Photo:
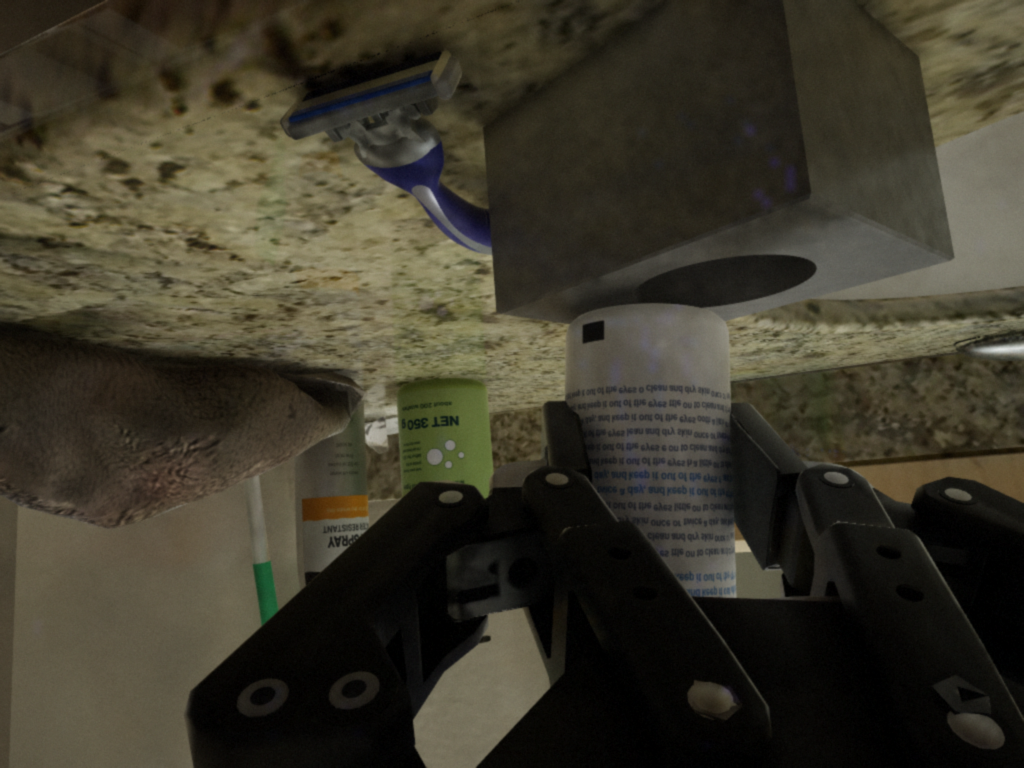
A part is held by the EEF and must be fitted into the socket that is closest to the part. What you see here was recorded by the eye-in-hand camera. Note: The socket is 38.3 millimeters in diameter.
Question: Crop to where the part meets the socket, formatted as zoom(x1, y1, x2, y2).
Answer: zoom(400, 50, 990, 640)
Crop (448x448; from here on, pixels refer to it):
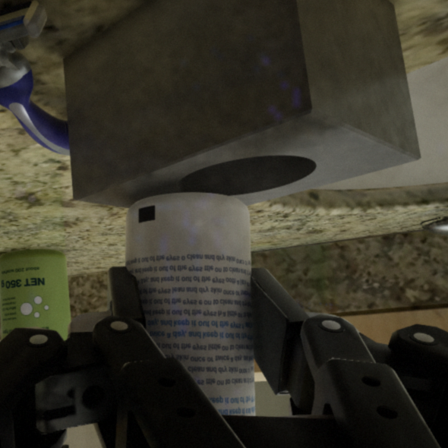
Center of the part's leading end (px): (186, 205)
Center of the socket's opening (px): (244, 178)
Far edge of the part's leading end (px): (190, 217)
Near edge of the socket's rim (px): (246, 157)
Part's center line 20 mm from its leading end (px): (186, 269)
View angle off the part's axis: 76°
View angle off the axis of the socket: 75°
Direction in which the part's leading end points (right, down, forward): [0.02, -0.99, 0.16]
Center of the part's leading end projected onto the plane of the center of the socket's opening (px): (185, 194)
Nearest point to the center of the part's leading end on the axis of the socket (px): (245, 189)
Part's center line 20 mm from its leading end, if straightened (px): (193, 268)
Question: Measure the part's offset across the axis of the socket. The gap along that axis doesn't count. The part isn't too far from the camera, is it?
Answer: Yes, it is.
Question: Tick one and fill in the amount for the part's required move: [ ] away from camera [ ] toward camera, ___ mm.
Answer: Toward camera, 10.2 mm
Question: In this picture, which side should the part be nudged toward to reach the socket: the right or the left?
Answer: It should be nudged toward the right.
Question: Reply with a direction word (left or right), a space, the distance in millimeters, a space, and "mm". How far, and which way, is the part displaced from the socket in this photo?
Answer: left 17.7 mm
